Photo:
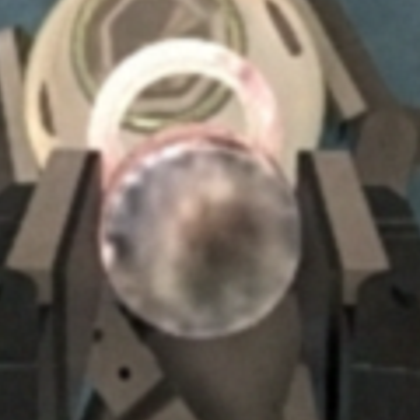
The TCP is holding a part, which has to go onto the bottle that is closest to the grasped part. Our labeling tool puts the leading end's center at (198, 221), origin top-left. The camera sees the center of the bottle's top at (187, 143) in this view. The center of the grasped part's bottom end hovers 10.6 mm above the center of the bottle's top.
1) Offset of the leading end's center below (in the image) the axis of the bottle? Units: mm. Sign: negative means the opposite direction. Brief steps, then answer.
Leading end at (198, 221), bottle at (187, 143)
Gap along the axis ≈ 10.6 mm
Pushed straight on, it lands at (198, 208)
Its miss has a component of 65.3 px down in the image
Scale that way ≈ 6.62 px/mm
Offset = 65.3 / 6.62 = 9.9 mm
Answer: +9.9

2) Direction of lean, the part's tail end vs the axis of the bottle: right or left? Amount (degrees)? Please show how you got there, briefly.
Leading end at (198, 221)
10 mm back along its center line: (197, 241)
If it were straight, that would be at (197, 235)
The difference has a component of 0.3 px left
At about 7.46 px/mm, that's 0.3 / 7.46 = 0.0 mm
Its tail end leans asin(0.0 / 10) = 0° that way
Answer: 0°

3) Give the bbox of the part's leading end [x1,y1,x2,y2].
[99, 122, 297, 320]

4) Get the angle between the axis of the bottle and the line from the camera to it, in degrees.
7°
